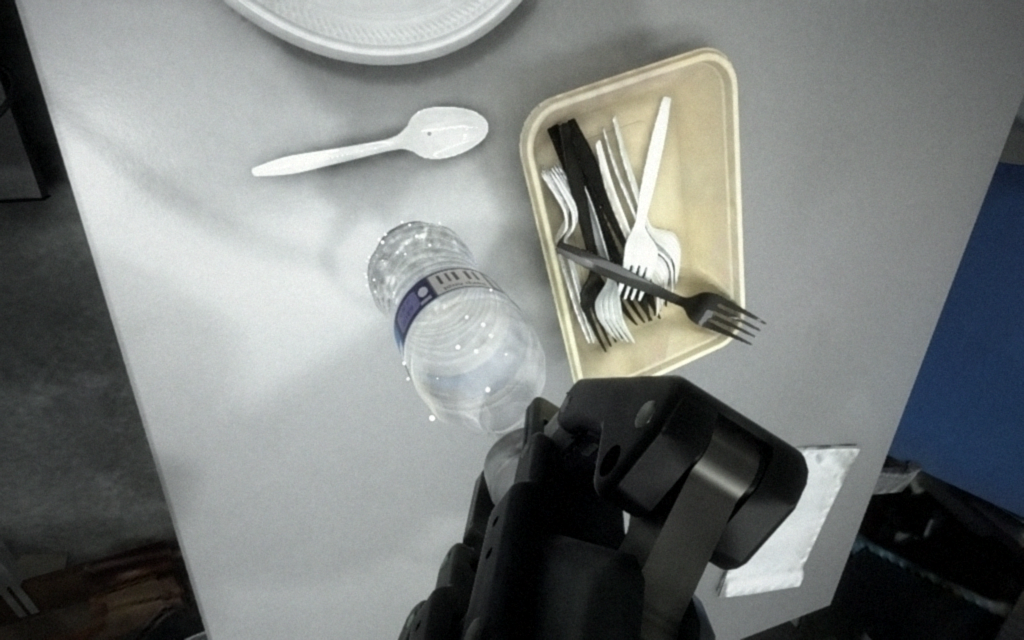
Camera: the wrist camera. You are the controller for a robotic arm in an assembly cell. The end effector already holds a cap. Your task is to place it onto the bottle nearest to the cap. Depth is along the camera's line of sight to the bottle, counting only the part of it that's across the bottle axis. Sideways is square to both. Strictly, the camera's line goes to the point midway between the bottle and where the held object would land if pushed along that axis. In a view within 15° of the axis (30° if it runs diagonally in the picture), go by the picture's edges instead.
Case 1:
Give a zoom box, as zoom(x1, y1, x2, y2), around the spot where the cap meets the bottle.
zoom(430, 310, 600, 480)
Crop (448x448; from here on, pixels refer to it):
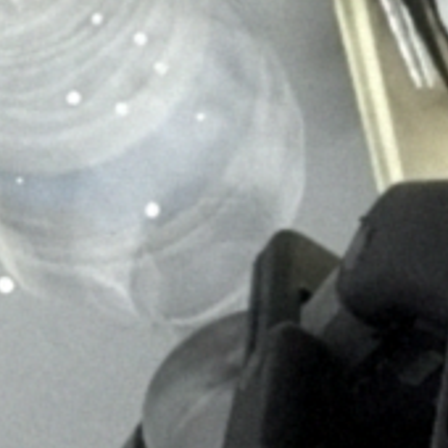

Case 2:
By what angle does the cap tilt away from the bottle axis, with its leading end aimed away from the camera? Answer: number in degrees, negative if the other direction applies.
3

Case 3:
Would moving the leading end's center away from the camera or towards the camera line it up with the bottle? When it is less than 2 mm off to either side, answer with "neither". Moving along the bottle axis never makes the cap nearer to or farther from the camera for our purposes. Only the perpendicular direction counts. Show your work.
Leading end at (251, 398), bottle at (229, 301)
Gap along the axis ≈ 23.0 mm
Pushed straight on, it lands at (193, 299)
Its miss has a component of 20.6 px towards the camera
Scale that way ≈ 5.36 px/mm
Offset = 20.6 / 5.36 = 3.8 mm
Answer: away

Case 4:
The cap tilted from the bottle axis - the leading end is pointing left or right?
right

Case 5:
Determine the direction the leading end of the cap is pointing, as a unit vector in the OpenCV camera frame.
[-0.23, -0.41, 0.88]

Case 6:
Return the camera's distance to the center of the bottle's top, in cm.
21.3 cm
